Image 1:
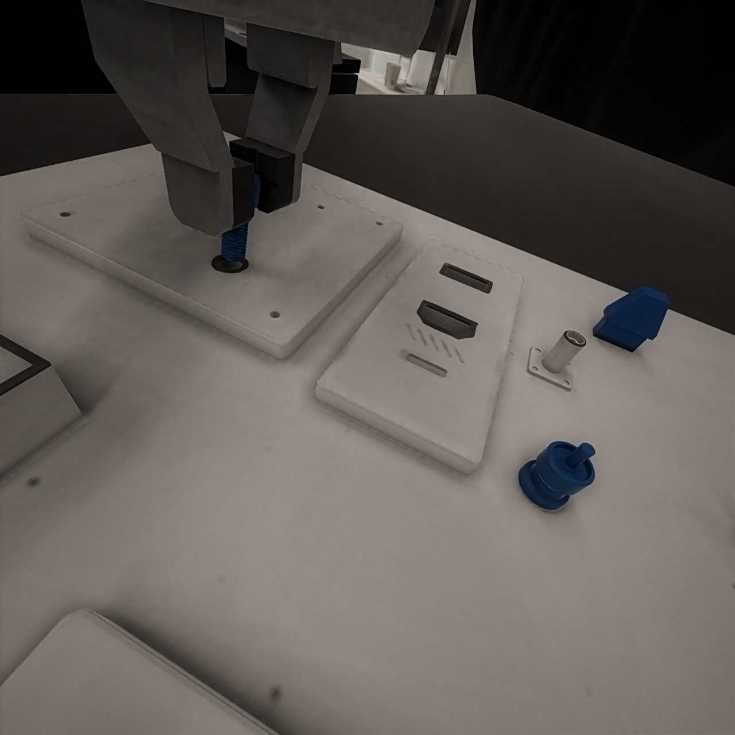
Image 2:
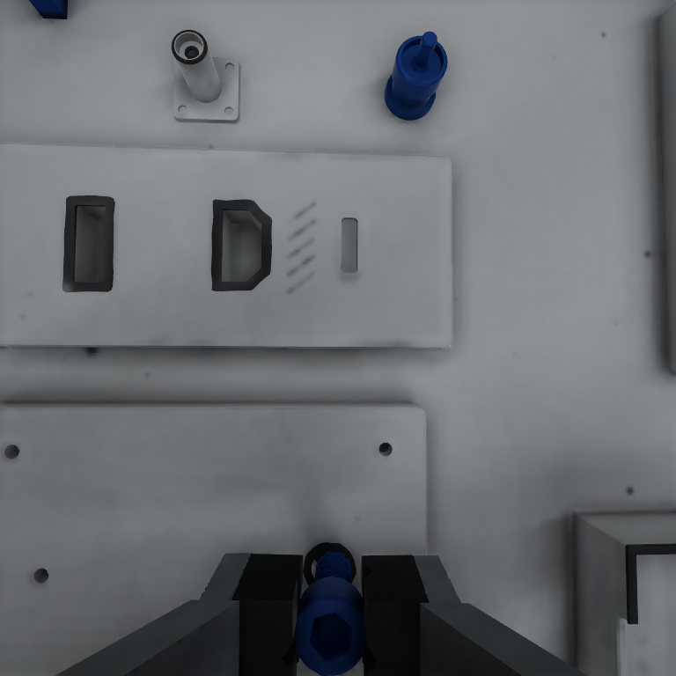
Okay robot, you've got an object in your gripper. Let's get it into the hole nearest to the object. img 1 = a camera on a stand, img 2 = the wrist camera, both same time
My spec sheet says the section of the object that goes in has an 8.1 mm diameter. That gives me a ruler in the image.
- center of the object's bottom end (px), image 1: [233, 255]
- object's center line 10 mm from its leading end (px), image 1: [235, 229]
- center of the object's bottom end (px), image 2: [333, 567]

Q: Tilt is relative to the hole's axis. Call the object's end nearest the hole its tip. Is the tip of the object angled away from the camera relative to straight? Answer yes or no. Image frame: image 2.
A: yes

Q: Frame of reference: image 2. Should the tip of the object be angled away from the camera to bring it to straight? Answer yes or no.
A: no
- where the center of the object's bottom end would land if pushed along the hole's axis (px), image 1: [233, 266]

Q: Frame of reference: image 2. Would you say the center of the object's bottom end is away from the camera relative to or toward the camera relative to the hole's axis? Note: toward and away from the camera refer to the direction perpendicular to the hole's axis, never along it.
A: toward

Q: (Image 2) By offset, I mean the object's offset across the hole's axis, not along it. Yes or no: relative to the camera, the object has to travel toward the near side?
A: No
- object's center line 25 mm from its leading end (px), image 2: [330, 626]
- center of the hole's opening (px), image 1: [230, 263]
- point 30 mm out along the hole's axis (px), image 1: [223, 178]

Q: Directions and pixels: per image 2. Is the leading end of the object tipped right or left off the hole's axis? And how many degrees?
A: right, 3°

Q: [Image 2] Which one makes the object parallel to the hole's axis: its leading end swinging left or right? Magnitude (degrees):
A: left, 3°
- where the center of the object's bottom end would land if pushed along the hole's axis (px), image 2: [332, 558]
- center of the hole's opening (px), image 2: [329, 568]
